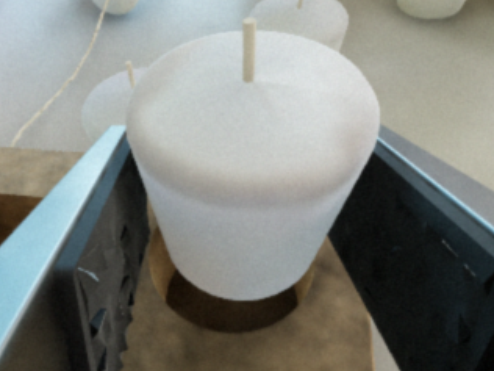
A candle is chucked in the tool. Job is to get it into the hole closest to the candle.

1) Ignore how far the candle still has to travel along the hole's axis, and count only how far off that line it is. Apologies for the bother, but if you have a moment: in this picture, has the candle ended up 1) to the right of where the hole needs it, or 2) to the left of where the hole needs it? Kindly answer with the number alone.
1
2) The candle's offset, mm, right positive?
2 mm
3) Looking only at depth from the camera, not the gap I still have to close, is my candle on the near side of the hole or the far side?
It's on the far side.
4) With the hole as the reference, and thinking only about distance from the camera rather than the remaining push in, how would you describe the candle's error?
Further from the camera than the target
